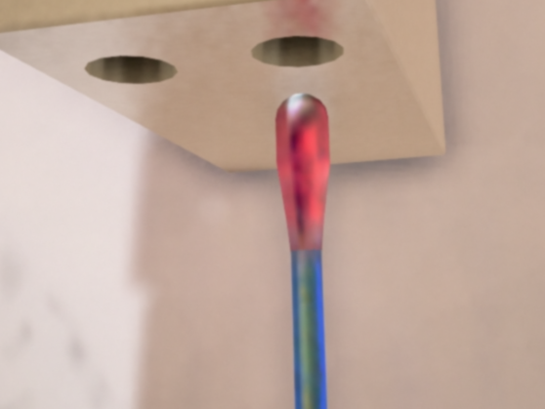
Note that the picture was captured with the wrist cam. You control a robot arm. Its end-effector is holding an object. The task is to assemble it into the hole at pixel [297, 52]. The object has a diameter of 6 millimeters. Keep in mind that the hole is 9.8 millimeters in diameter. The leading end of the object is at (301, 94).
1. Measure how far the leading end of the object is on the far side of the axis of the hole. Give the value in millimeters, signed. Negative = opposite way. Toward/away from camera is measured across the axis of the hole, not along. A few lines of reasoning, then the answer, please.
Leading end at (301, 94), hole at (297, 52)
Gap along the axis ≈ 2.1 mm
Pushed straight in, it lands at (300, 76)
Its miss has a component of 24.2 px farther from the camera
Scale that way ≈ 2.88 px/mm
Offset = 24.2 / 2.88 = 8.4 mm
So: 8.4
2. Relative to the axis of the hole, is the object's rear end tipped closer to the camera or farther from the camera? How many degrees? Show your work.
If it were straight, the object would be seen about 74° from end-on
It's seen about 74° from end-on
Its rear end leans 74 - 74 = 0°
So: 0°
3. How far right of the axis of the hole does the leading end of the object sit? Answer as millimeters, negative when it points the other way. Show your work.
Leading end at (301, 94), hole at (297, 52)
Gap along the axis ≈ 2.1 mm
Pushed straight in, it lands at (300, 76)
Its miss has a component of 2.5 px right
Scale that way ≈ 9.21 px/mm
Offset = 2.5 / 9.21 = 0.3 mm
So: 0.3
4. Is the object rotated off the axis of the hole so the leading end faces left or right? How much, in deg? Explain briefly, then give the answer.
Leading end at (301, 94)
30 mm back along its center line: (310, 368)
If it were straight, that would be at (309, 368)
The difference has a component of 0.4 px right
At about 9.52 px/mm, that's 0.4 / 9.52 = 0.0 mm
Its rear end leans asin(0.0 / 30) = 0° that way
So: 0°
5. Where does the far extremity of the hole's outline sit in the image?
(298, 67)
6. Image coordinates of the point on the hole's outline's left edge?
(250, 53)
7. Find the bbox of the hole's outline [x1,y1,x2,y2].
[251, 36, 343, 67]
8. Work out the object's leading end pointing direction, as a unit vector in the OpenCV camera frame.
[-0.04, -0.98, 0.22]
